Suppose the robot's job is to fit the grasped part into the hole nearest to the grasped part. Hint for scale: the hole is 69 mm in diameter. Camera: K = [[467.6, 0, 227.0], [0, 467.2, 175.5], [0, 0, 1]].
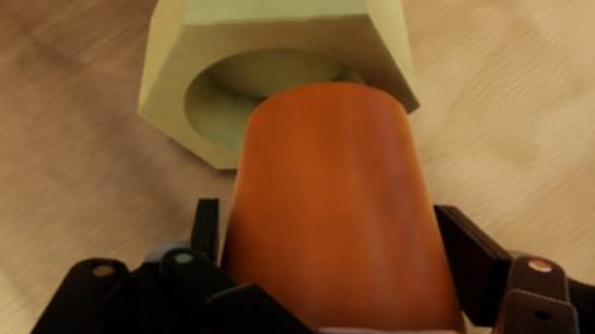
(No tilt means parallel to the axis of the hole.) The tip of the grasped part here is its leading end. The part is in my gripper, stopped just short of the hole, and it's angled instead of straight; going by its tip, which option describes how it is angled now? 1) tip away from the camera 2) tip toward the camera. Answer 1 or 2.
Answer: 2
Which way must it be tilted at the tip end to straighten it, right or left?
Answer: left
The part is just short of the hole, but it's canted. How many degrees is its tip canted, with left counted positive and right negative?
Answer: -2°
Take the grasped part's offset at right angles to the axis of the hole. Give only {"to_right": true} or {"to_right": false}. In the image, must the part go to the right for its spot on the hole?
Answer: {"to_right": false}
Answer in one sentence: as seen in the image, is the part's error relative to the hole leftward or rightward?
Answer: Its error is rightward.
